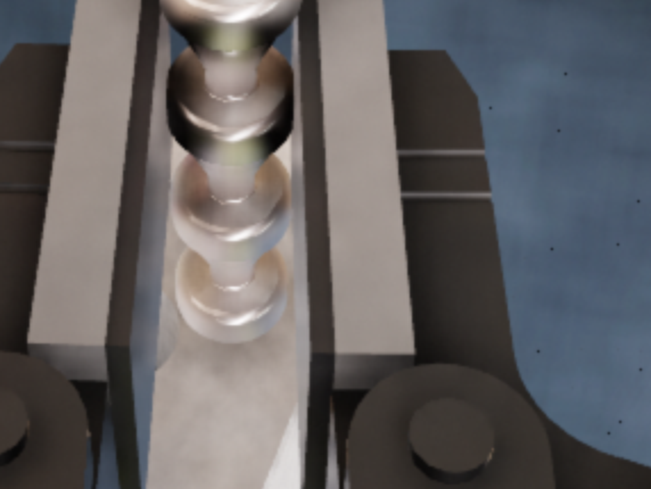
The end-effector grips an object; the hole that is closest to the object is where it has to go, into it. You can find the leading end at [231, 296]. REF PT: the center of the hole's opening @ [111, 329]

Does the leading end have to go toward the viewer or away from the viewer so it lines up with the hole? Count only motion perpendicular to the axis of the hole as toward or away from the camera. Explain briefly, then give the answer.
Leading end at [231, 296], hole at [111, 329]
Gap along the axis ≈ 10.3 mm
Pushed straight in, it lands at [232, 356]
Its miss has a component of 34.2 px toward the viewer
Scale that way ≈ 8.0 px/mm
Offset = 34.2 / 8.0 = 4.3 mm
=> away
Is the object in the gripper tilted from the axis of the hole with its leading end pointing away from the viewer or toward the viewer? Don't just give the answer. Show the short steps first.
If it were straight, the object would be seen about 37° from end-on
It's seen about 29° from end-on
Its tail end leans 37 - 29 = 8° toward the viewer, so its leading end points away from the viewer
=> away
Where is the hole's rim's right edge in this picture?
[179, 325]
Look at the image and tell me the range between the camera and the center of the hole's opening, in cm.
17.9 cm
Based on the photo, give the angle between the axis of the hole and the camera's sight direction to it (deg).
36°
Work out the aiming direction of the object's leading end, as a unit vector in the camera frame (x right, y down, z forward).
[0.03, 0.62, 0.79]
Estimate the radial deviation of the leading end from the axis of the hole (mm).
13.1 mm
